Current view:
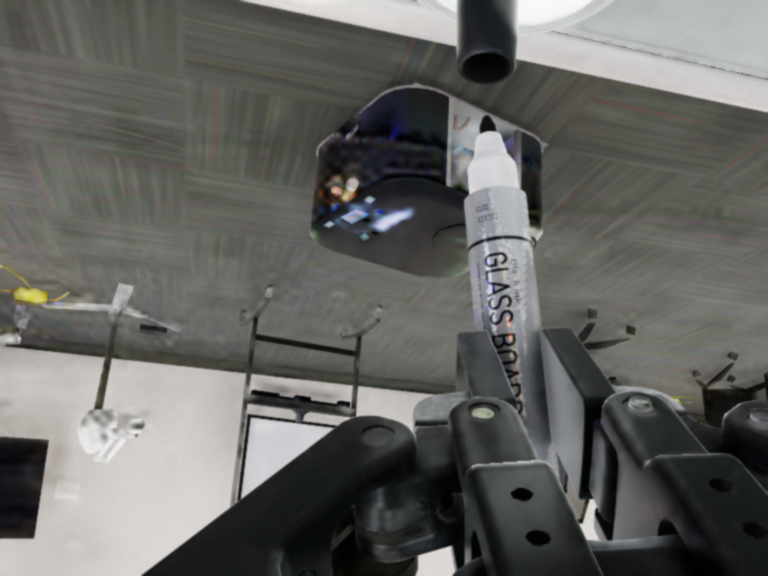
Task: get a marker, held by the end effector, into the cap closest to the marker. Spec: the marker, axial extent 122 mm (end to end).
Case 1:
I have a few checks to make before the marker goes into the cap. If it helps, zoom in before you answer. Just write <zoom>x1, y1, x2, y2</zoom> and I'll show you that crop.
<zoom>330, 0, 570, 240</zoom>
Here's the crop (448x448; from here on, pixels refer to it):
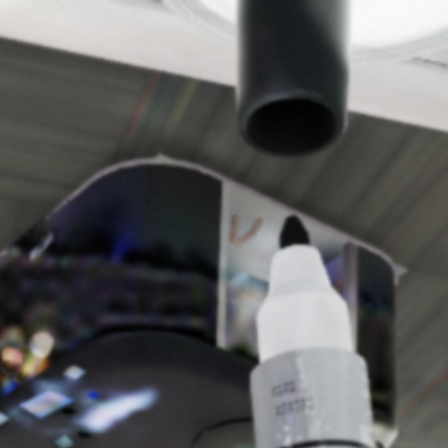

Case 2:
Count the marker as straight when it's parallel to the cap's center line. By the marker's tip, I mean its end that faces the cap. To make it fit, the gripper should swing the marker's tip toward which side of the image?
Right

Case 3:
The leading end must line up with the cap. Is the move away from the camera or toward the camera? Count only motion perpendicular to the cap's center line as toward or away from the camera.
Away

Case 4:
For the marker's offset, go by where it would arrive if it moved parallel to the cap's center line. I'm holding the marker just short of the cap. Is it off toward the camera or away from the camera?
It's off toward the camera.

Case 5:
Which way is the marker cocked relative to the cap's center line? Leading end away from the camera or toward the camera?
Toward
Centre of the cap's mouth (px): [291, 126]
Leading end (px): [291, 216]
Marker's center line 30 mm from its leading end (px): [311, 412]
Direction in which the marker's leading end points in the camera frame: [-0.05, -0.95, 0.32]

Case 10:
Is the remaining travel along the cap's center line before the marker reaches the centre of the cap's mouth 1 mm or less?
No
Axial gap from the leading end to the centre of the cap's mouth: 18.6 mm
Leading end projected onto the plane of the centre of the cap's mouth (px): [293, 106]
